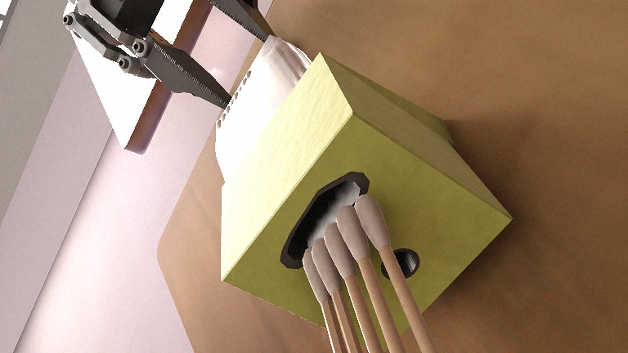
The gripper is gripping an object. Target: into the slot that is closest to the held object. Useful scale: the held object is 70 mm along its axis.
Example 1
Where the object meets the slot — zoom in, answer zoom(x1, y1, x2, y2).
zoom(130, 33, 450, 353)
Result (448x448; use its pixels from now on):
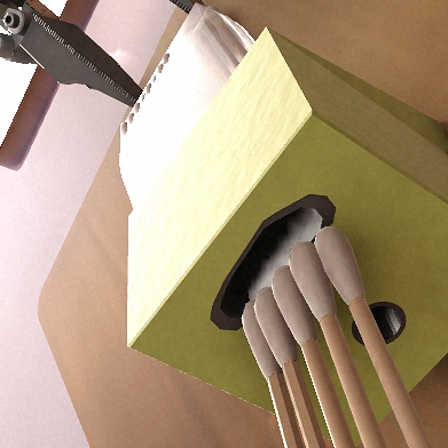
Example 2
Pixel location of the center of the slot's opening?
[265, 261]
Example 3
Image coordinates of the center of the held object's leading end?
[284, 266]
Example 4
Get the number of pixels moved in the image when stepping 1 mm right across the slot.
7.1
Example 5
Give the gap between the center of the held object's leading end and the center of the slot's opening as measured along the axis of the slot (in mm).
2.8
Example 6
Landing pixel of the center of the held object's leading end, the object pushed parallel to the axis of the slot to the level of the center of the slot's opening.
[280, 255]
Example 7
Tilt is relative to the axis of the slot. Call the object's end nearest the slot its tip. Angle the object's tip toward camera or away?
away
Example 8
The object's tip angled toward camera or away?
toward
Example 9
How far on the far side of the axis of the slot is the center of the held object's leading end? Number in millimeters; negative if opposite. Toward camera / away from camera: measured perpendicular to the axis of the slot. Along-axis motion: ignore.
-0.3
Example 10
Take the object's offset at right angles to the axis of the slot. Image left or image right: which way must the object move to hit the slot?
Image left
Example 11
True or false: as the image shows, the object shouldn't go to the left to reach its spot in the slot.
False
